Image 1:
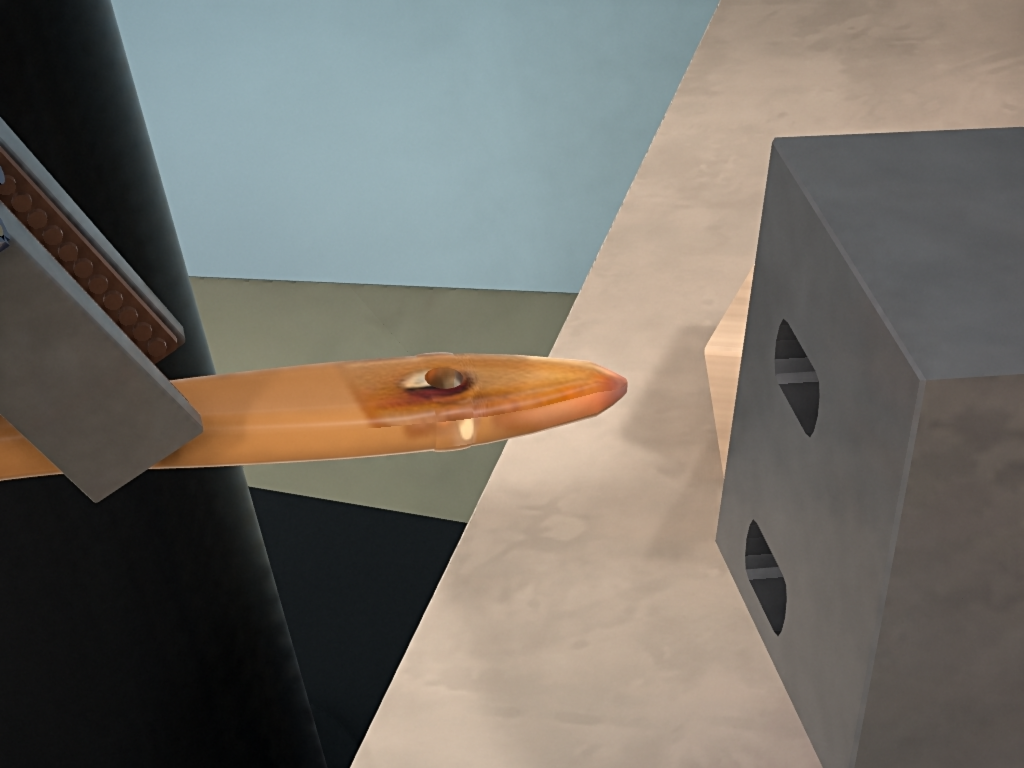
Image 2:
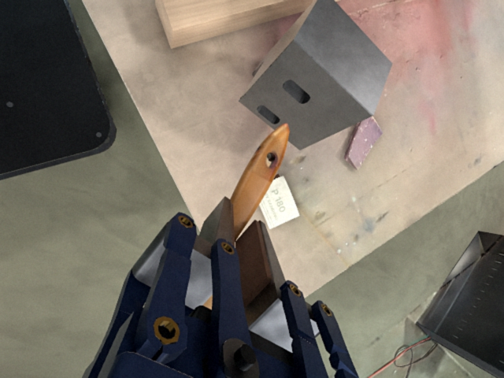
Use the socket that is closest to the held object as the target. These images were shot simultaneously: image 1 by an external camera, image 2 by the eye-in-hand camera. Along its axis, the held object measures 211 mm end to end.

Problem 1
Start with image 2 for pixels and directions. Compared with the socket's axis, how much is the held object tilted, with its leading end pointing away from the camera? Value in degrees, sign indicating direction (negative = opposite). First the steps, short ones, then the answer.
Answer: If it were straight, the held object would be seen about 53° from end-on
It's seen about 55° from end-on
Its back end leans 55 - 53 = 2° away from the camera, so its leading end points toward the camera
Final answer: -2
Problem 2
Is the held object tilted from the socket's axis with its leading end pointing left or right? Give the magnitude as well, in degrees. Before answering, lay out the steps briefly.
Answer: Leading end at [286, 124]
50 mm back along its center line: [256, 180]
If it were straight, that would be at [257, 179]
The difference has a component of 0.9 px left
At about 1.51 px/mm, that's 0.9 / 1.51 = 0.6 mm
Its back end leans asin(0.6 / 50) = 1° that way, so its leading end points right
Final answer: right, 1°
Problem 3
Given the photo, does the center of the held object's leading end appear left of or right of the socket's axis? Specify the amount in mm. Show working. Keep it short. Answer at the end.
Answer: Leading end at [286, 124], socket at [296, 92]
Gap along the axis ≈ 32.4 mm
Pushed straight in, it lands at [302, 93]
Its miss has a component of 6.1 px right
Scale that way ≈ 1.29 px/mm
Offset = 6.1 / 1.29 = 4.7 mm
Final answer: right, 4.7 mm
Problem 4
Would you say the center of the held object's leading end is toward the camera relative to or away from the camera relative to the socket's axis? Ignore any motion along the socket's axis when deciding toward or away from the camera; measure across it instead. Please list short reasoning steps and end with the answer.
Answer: Image 2: leading end at [286, 124], socket at [296, 92]
Image 1: leading end at [626, 385], socket at [796, 377]
Let g be the gap along the axis, d the offset away from image 2's camera, and s the offset to the right in image 2
s ≈ 4.7 mm
In image 2 it looks 22.3 mm out along the axis: 0.73 g + 0.68 d - 0.01 s = 22.3
In image 1 it looks -0.5 mm across the axis (down is positive): 0.96 d + 0.28 s = -0.5
Solving: g = 32.4 mm, d = -1.9 mm
Final answer: toward
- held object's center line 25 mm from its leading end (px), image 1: [483, 397]
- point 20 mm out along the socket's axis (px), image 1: [687, 384]
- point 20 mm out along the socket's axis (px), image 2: [286, 110]
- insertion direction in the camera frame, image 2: [0.43, -0.82, 0.37]
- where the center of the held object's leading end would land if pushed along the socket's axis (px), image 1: [805, 374]
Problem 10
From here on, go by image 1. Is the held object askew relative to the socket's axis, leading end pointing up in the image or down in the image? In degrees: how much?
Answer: up, 1°
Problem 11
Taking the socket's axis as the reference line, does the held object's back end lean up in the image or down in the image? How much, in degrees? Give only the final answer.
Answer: down, 1°
